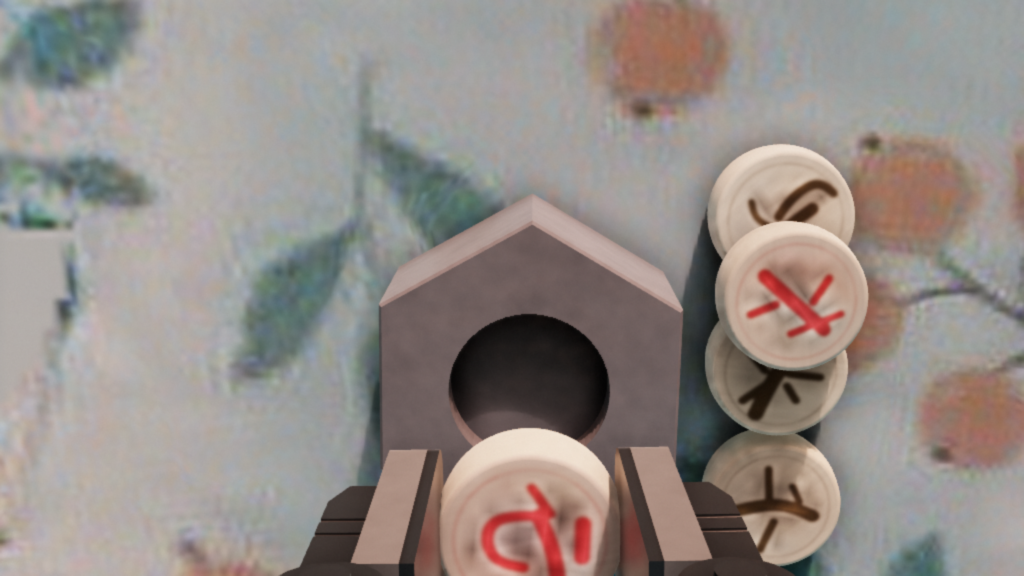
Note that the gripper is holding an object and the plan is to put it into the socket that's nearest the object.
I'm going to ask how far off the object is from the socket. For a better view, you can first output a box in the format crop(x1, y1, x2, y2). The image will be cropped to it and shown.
crop(360, 156, 780, 576)
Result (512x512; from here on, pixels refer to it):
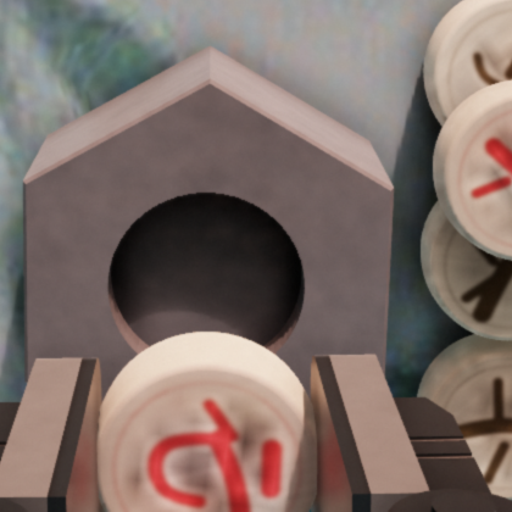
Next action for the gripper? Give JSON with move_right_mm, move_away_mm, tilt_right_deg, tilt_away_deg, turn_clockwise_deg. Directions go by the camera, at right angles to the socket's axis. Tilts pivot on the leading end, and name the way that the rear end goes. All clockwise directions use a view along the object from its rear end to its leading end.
{"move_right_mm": -0.2, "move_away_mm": -7.2, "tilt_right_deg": 0, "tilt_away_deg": 0, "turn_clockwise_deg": 0}
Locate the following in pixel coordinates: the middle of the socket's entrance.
[206, 288]
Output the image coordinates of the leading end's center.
[206, 431]
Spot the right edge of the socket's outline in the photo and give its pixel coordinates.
[304, 288]
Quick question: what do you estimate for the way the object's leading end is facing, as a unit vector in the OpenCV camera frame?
[0.01, -0.23, 0.97]
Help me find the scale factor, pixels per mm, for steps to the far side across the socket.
7.2
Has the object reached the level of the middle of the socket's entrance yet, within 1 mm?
No
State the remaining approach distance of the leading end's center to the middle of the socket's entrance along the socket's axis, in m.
0.030 m
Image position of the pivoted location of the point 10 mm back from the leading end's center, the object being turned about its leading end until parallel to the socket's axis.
[206, 469]
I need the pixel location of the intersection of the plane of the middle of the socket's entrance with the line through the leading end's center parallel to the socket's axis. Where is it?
[207, 339]
